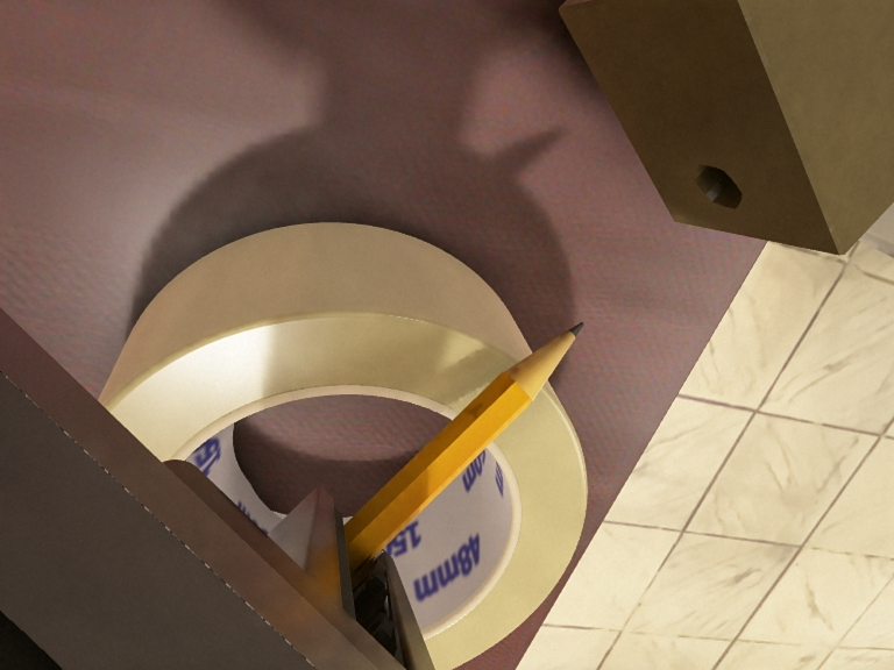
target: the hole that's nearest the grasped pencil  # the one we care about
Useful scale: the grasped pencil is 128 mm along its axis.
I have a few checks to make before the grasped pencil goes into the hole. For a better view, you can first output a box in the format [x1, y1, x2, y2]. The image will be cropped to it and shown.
[410, 120, 780, 490]
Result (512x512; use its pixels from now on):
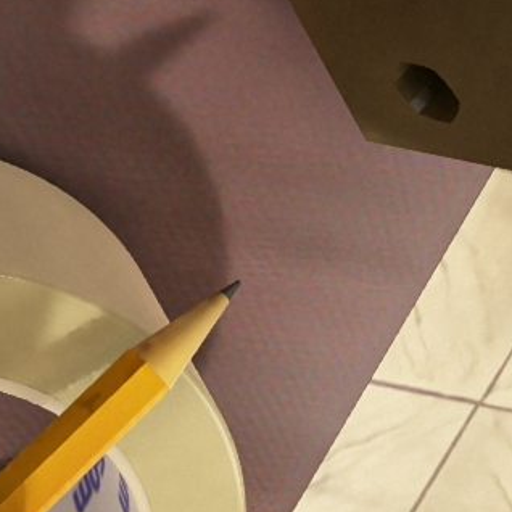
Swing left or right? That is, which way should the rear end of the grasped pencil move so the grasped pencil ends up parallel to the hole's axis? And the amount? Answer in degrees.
Right, 1 deg
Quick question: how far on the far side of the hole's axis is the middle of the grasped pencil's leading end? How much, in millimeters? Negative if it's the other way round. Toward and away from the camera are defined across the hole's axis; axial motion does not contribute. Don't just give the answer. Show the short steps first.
Leading end at (239, 281), hole at (425, 92)
Gap along the axis ≈ 34.8 mm
Pushed straight in, it lands at (414, 103)
Its miss has a component of 16.0 px away from the camera
Scale that way ≈ 3.93 px/mm
Offset = 16.0 / 3.93 = 4.1 mm
Answer: 4.1
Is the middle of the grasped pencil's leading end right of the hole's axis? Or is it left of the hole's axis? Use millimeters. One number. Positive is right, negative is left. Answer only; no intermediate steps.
-0.1
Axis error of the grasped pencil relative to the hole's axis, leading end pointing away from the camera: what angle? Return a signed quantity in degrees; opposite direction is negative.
0
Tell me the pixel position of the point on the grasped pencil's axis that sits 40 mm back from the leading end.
(21, 494)
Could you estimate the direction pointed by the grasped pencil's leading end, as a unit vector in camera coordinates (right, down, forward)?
[0.72, -0.68, 0.11]
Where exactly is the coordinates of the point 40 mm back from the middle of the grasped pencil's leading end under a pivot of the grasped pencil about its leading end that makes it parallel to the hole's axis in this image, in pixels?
(26, 499)
